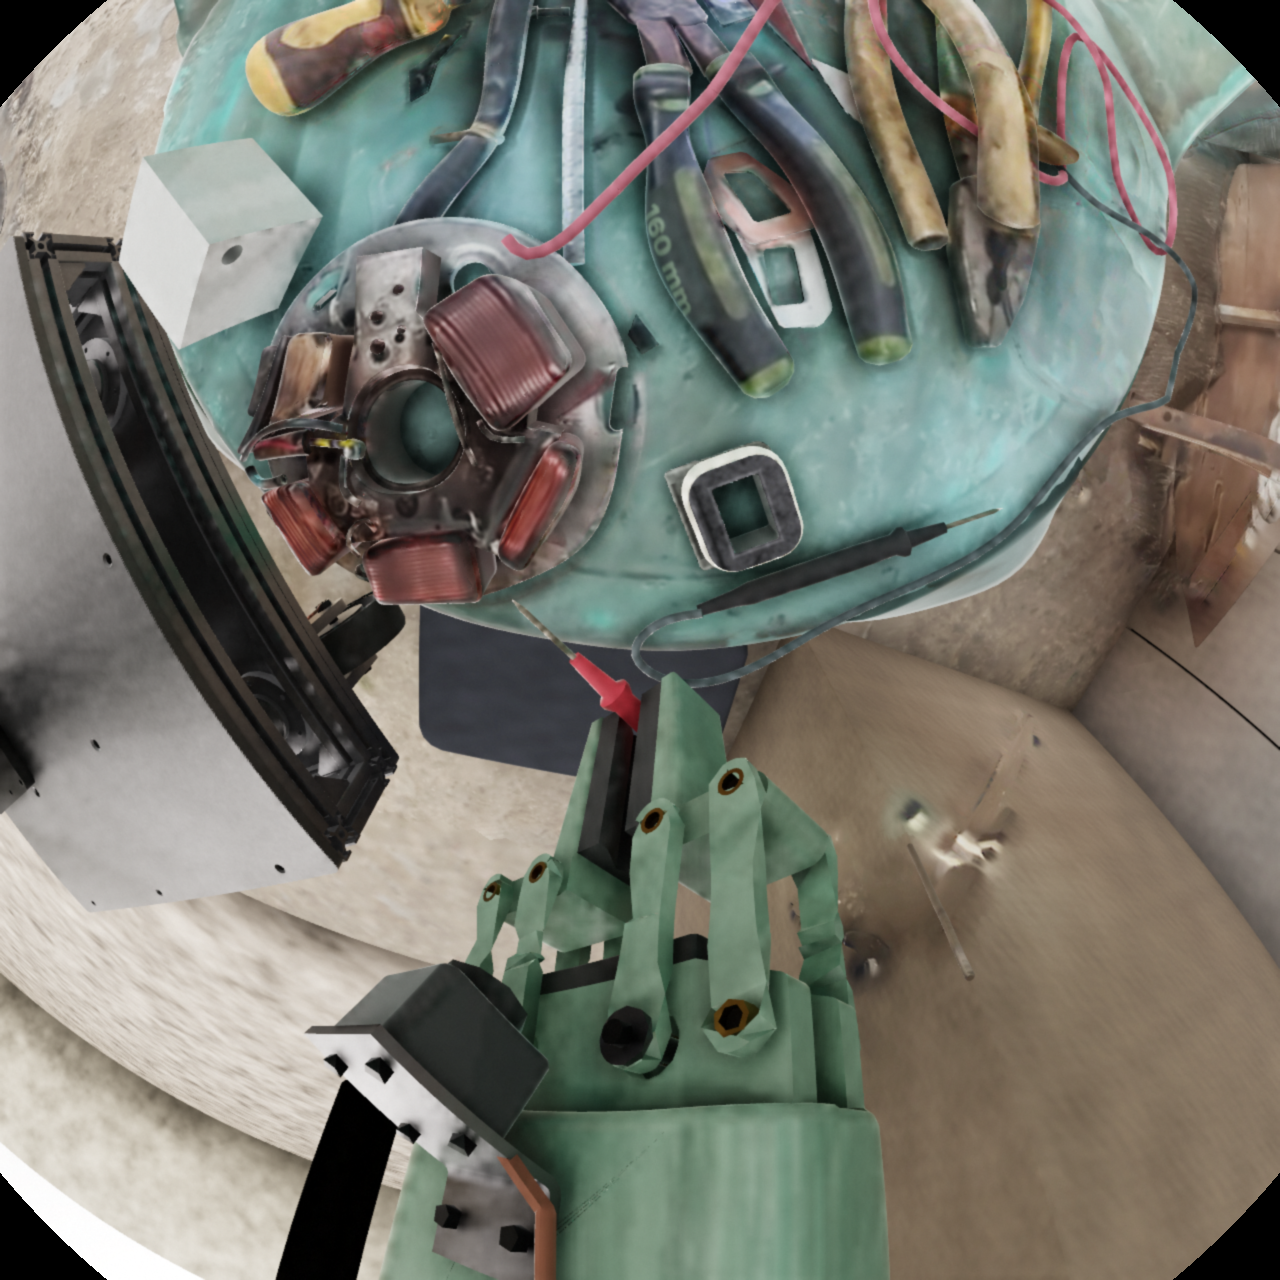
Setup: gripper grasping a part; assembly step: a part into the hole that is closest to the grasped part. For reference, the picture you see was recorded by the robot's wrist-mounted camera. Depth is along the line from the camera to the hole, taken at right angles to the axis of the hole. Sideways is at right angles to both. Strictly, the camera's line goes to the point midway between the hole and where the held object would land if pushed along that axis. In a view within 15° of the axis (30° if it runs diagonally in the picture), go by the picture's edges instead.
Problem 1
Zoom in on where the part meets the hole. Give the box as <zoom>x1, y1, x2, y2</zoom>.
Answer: <zoom>70, 100, 750, 780</zoom>
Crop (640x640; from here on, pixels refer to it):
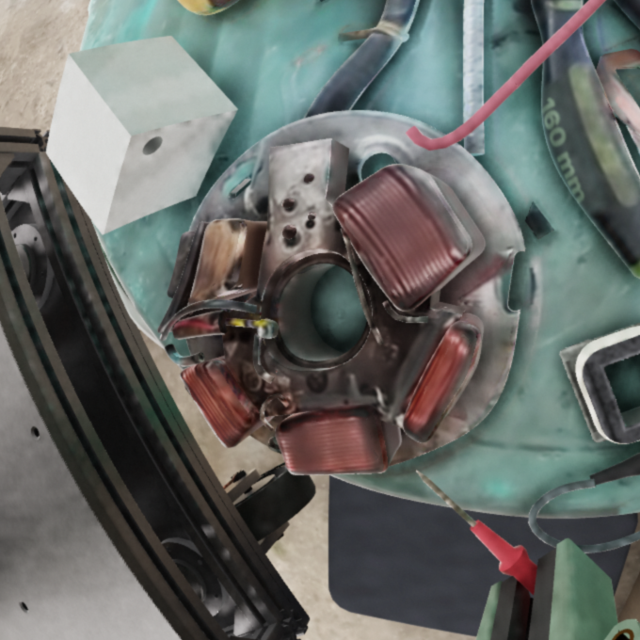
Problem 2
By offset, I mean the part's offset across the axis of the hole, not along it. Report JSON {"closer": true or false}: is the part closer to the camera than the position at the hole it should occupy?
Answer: {"closer": false}
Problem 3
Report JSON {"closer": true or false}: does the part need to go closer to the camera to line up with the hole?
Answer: {"closer": true}
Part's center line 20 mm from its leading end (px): [464, 515]
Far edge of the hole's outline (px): [156, 150]
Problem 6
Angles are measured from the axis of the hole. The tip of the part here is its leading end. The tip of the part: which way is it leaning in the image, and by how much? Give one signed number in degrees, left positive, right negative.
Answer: 4.5°
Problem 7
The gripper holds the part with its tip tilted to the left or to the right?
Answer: The tip is tilted to the left.
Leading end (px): [414, 469]
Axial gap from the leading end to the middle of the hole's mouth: 127 mm
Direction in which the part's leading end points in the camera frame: [-0.67, -0.66, -0.35]
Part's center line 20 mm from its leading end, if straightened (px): [461, 519]
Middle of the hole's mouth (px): [152, 145]
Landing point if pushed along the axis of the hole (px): [152, 161]
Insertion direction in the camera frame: [-0.61, -0.71, -0.34]
